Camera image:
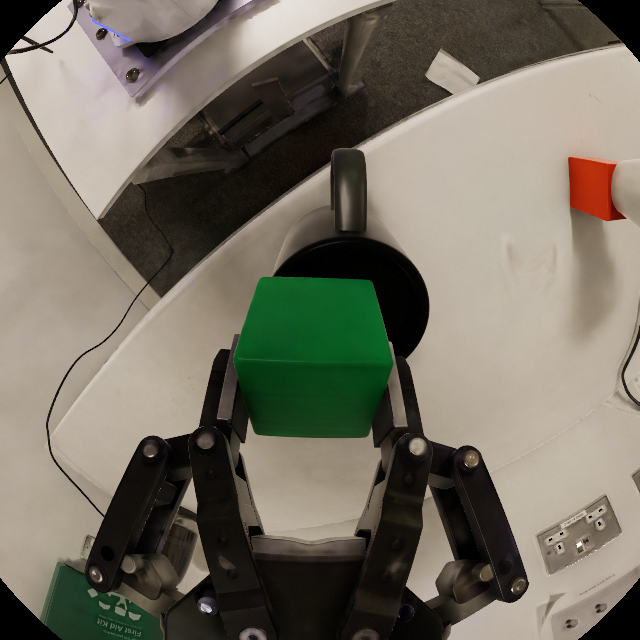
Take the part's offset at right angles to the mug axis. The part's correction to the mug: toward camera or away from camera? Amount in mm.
Away from camera, 5 mm.

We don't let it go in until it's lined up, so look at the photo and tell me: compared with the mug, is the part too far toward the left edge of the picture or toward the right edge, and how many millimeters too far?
Toward the left edge, 16 mm

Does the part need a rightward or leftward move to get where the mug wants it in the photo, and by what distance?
Rightward, 16 mm

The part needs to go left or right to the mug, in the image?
Right

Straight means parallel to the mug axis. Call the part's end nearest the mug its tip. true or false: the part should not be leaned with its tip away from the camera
false

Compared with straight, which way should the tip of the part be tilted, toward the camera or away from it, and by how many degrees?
Away from the camera, 7°
